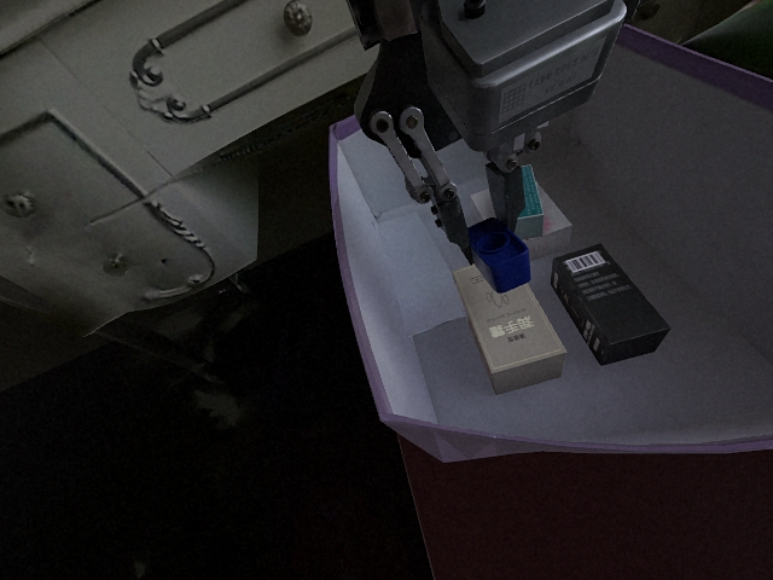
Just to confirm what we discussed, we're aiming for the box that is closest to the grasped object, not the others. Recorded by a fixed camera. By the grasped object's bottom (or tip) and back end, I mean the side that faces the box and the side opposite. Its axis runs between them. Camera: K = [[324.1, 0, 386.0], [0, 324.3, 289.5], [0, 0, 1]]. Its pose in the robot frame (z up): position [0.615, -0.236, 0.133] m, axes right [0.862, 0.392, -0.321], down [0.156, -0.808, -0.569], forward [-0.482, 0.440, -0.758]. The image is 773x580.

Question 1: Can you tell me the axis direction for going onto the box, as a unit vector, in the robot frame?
[0.00, 0.00, -1.00]
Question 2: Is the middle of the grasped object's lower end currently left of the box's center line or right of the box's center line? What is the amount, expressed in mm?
right, 1 mm
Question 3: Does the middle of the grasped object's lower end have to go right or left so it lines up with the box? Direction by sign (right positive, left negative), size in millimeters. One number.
-1
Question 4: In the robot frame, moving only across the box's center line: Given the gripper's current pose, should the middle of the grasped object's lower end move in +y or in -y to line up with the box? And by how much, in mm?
-y, 4 mm
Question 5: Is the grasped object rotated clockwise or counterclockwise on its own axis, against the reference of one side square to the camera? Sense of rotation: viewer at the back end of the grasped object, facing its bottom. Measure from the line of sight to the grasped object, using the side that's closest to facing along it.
counterclockwise
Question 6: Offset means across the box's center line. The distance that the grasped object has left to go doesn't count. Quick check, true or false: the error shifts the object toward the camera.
False
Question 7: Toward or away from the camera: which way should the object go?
Toward the camera
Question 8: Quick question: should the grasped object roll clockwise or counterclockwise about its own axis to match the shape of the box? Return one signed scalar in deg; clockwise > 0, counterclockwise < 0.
6
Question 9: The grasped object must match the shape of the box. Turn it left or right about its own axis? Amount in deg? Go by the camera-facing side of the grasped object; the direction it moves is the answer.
left, 6 degrees
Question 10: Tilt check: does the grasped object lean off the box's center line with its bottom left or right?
right
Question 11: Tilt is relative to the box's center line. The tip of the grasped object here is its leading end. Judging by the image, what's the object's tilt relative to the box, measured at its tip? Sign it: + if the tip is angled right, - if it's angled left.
6°
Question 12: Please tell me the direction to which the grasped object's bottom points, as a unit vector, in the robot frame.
[0.15, -0.15, -0.98]
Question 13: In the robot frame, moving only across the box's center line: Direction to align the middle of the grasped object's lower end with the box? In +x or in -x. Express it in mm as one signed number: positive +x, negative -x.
0
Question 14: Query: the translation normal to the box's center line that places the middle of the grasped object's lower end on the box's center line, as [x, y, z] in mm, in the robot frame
[0.4, -4.3, 0.0]
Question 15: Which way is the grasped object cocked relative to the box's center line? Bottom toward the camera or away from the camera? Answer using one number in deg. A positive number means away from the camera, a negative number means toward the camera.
-11
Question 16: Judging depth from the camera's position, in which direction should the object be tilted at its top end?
Toward the camera's position
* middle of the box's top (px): [501, 305]
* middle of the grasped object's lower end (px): [499, 269]
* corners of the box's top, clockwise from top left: [451, 270], [509, 251], [566, 351], [490, 372]
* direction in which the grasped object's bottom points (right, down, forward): [0.39, 0.70, 0.60]
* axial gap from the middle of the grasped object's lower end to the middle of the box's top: 38 mm
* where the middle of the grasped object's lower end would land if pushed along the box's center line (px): [502, 300]
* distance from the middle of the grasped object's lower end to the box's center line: 4 mm
